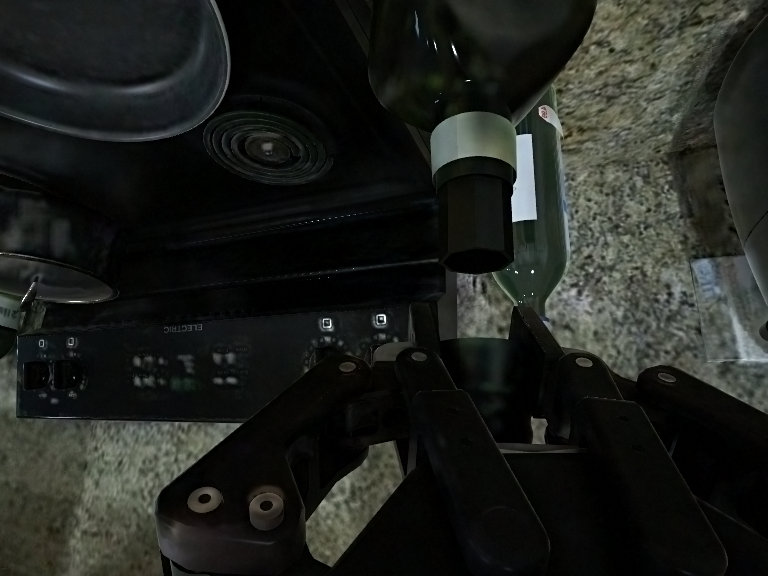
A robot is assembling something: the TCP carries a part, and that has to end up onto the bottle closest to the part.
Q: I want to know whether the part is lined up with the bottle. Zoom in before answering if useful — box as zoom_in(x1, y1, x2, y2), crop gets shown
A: zoom_in(350, 180, 610, 440)
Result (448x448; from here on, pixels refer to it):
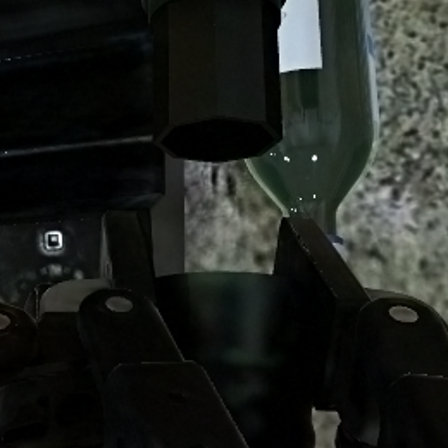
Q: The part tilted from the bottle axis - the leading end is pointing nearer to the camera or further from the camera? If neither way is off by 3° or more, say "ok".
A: ok
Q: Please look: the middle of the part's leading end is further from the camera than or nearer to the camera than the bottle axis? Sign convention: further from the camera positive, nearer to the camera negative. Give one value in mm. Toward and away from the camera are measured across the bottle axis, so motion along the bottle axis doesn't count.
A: -1.7
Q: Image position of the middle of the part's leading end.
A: (219, 289)
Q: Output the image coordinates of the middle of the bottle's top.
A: (216, 141)
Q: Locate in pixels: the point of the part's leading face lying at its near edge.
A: (219, 270)
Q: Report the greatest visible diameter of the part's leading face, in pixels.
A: 168 px
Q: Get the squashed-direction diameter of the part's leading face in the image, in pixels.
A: 33 px
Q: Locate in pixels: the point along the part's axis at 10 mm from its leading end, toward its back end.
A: (221, 343)
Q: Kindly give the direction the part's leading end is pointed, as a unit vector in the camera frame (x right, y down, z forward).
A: [0.03, -0.95, 0.32]
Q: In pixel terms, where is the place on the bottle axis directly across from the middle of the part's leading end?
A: (219, 290)
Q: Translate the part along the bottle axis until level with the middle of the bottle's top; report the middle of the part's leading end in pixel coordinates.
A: (216, 137)
